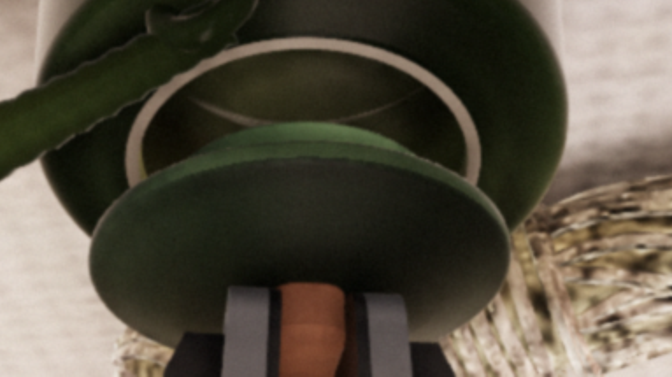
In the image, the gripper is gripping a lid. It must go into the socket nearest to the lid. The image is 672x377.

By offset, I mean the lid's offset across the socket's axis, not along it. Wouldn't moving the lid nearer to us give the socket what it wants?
Yes

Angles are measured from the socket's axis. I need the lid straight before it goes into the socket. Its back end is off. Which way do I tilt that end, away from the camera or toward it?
Toward the camera.

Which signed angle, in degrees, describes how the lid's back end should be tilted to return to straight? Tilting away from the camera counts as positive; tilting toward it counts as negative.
-7°
